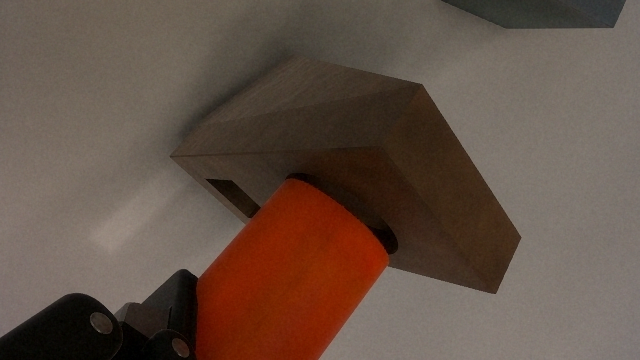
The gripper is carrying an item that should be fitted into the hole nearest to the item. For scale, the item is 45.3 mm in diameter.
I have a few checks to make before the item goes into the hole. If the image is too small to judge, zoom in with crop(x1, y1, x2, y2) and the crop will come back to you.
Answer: crop(150, 10, 500, 360)
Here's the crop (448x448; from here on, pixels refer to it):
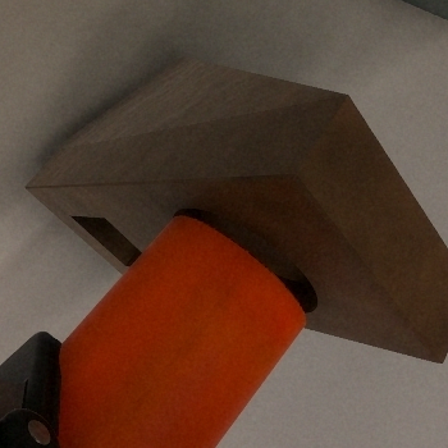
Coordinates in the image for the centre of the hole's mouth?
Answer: (242, 263)
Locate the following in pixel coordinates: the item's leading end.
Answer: (237, 272)
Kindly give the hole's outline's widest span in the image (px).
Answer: 170
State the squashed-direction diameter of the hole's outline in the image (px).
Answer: 56
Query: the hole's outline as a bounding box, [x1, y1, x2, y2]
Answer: [172, 208, 317, 313]
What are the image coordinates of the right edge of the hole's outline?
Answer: (313, 310)
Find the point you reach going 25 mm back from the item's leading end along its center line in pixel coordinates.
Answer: (178, 345)
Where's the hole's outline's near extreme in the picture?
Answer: (259, 236)
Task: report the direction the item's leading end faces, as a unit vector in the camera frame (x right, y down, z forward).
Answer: [0.62, -0.73, 0.29]
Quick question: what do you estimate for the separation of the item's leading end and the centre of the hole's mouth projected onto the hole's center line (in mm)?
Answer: 4.3
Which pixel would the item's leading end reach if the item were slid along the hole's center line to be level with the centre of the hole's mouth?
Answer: (245, 259)
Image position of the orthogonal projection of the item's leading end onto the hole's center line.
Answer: (234, 275)
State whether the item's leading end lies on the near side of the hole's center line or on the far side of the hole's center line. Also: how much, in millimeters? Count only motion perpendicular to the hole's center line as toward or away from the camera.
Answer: 4.4 mm to the near side
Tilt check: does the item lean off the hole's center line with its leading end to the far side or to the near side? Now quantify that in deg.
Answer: 4° to the near side
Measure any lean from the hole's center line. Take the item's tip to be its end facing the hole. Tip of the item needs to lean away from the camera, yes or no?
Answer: Yes
